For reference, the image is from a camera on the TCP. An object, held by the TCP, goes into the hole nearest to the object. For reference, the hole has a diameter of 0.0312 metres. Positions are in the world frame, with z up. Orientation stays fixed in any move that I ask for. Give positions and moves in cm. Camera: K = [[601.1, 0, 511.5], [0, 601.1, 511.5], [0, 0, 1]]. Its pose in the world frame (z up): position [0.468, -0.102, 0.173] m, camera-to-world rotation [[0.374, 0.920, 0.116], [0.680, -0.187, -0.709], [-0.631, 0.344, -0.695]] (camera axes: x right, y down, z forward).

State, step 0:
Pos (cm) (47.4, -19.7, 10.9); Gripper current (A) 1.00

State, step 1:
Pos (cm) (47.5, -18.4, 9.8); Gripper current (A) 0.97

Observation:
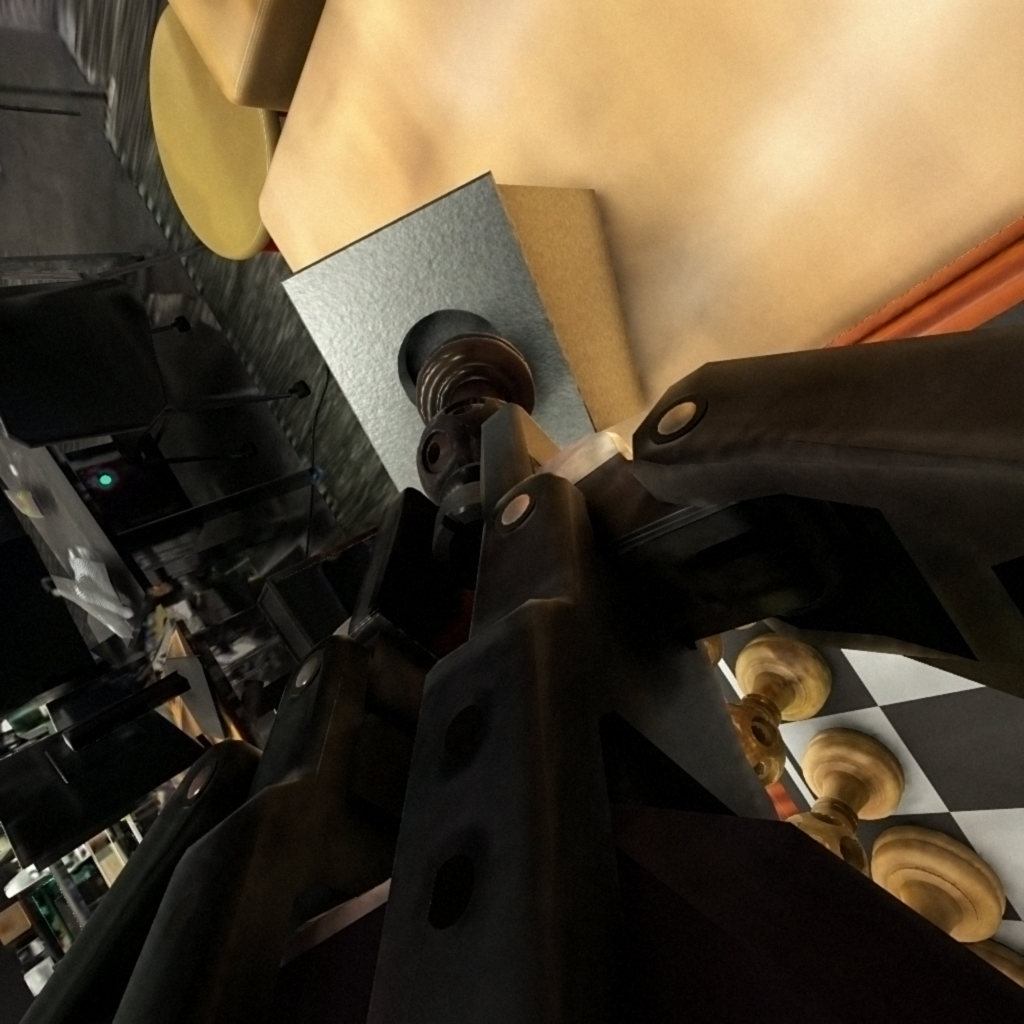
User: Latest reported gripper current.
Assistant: 0.97 A
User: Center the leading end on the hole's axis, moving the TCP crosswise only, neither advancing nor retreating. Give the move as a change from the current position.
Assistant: (-0.6, -0.2, 0.4)
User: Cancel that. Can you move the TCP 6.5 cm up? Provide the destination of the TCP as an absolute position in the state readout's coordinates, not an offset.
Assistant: (47.5, -18.4, 16.3)
